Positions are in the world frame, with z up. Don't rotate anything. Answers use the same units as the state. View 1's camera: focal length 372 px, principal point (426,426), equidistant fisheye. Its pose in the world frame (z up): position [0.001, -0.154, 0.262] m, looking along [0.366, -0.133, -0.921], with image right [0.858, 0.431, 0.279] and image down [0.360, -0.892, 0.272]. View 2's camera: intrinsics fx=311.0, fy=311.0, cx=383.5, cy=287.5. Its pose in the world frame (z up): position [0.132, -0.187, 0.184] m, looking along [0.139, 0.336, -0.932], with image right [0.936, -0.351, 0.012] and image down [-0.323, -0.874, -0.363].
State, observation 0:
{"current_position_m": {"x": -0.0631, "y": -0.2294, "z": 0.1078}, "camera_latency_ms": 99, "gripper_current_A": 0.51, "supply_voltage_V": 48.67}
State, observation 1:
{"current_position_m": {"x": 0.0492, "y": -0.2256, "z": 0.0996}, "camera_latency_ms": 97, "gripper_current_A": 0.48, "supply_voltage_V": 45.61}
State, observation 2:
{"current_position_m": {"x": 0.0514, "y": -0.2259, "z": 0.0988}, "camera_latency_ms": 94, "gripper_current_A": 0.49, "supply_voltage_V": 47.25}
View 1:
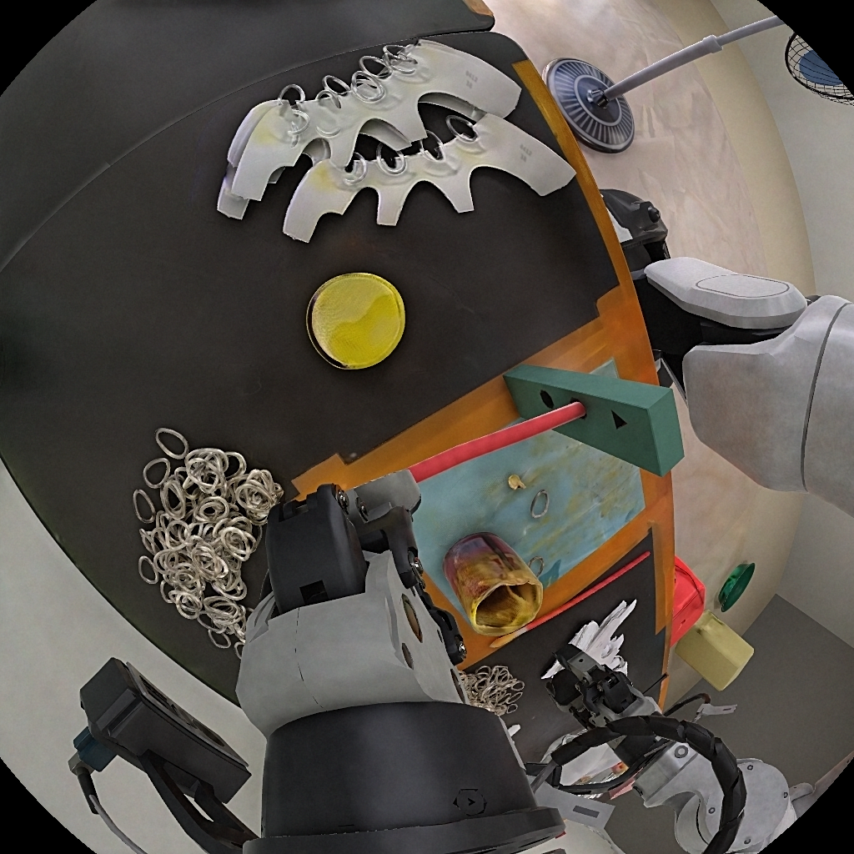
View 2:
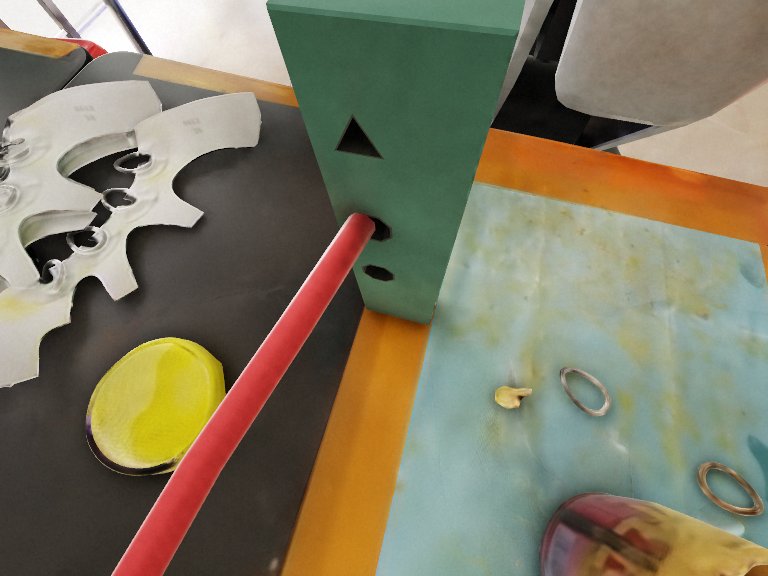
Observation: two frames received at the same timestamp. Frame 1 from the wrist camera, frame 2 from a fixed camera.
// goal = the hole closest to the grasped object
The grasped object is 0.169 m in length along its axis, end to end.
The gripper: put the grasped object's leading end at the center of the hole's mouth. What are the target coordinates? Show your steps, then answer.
Now at {"x": 0.0514, "y": -0.2259, "z": 0.0988}
Move by {"x": 0.0024, "y": -0.0004, "z": -0.0047}
x: 0.0514 + 0.0024 = 0.0538
y: -0.2259 - 0.0004 = -0.2263
z: 0.0988 - 0.0047 = 0.0941
Answer: {"x": 0.0538, "y": -0.2263, "z": 0.0941}

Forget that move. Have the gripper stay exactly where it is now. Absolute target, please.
{"x": 0.0514, "y": -0.2259, "z": 0.0988}

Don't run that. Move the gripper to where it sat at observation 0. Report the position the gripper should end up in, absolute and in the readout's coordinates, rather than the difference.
{"x": -0.0631, "y": -0.2294, "z": 0.1078}
